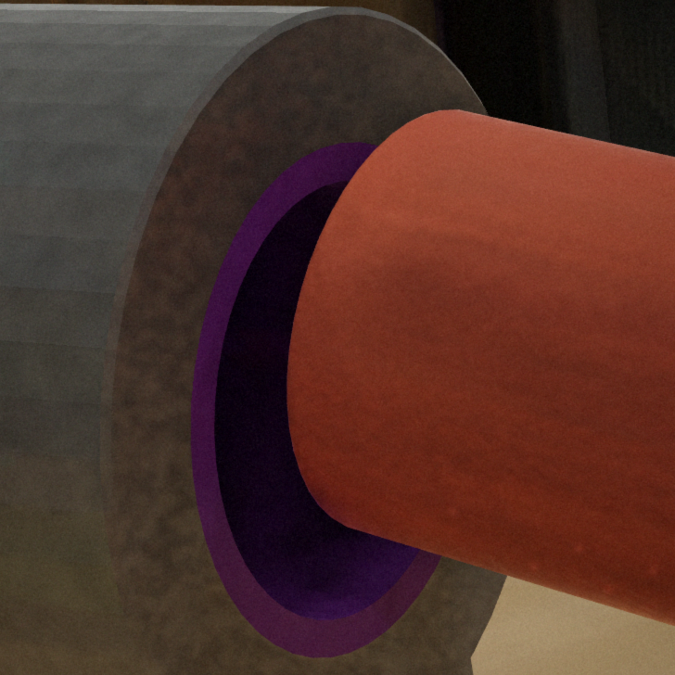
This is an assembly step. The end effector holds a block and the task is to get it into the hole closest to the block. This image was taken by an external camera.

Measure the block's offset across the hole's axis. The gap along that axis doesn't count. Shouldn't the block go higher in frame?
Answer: No
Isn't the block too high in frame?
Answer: Yes
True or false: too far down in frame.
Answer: False
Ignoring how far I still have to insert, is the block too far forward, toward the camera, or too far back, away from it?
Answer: It's too far back.
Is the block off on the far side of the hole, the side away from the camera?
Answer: Yes
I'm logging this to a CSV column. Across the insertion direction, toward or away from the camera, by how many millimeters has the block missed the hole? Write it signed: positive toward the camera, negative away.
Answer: -1.5
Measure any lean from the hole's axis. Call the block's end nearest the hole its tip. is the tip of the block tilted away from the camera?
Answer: no
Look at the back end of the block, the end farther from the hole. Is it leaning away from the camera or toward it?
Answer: Away
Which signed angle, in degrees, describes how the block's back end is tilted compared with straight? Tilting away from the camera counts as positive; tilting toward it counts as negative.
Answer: +2°
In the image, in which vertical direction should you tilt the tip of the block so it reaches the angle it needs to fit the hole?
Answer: Down
